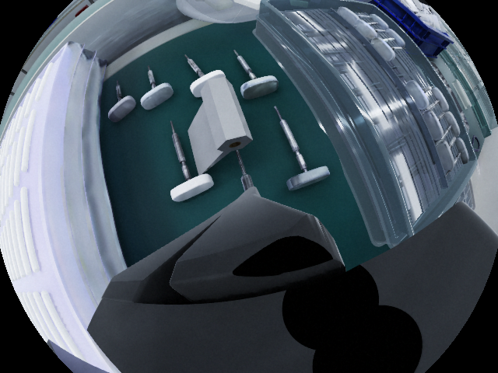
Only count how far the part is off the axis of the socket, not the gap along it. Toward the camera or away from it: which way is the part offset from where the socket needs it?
Away
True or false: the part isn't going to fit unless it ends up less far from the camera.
True
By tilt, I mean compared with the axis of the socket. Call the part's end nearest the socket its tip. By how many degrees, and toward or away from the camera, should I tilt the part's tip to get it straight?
12 degrees, toward the camera.
